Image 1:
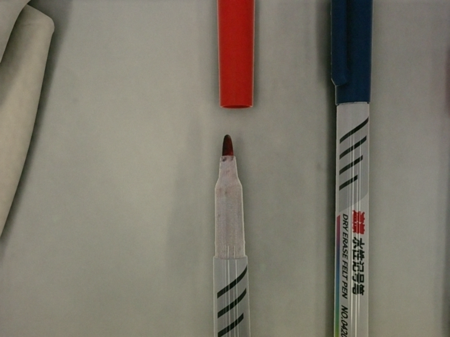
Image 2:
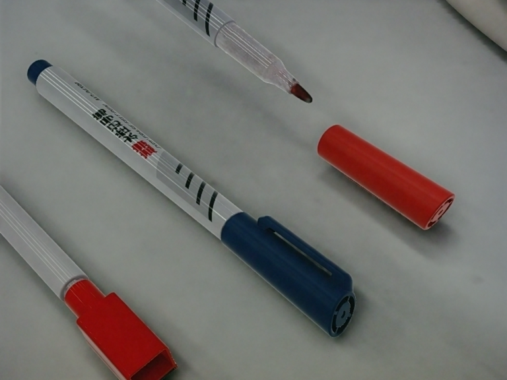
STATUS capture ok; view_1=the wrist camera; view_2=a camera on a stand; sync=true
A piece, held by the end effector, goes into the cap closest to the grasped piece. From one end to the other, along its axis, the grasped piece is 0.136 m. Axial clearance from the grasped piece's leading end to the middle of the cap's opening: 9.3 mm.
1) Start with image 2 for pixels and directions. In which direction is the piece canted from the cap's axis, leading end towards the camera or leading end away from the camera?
Away
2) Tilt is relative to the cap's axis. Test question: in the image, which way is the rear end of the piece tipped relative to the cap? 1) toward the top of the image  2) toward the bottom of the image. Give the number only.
1
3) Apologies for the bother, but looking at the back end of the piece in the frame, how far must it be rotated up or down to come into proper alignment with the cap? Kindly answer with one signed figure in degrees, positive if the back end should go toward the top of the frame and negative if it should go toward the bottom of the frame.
-6°
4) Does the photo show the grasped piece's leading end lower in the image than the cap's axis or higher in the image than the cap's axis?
Higher
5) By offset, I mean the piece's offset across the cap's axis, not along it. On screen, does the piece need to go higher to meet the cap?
No
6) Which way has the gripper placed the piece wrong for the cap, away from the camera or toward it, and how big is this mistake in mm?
Toward the camera, 5.1 mm.
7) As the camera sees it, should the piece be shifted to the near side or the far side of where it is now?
the far side
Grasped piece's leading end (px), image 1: [227, 134]
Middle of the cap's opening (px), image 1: [236, 106]
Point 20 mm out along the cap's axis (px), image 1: [236, 167]
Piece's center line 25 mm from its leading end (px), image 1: [229, 217]
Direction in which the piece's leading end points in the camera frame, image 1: [-0.02, -0.99, 0.13]
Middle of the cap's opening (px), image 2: [329, 140]
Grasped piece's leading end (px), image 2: [311, 101]
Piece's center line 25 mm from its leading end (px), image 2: [251, 54]
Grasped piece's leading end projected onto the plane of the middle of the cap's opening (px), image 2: [334, 116]
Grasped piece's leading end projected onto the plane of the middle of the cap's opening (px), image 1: [227, 104]
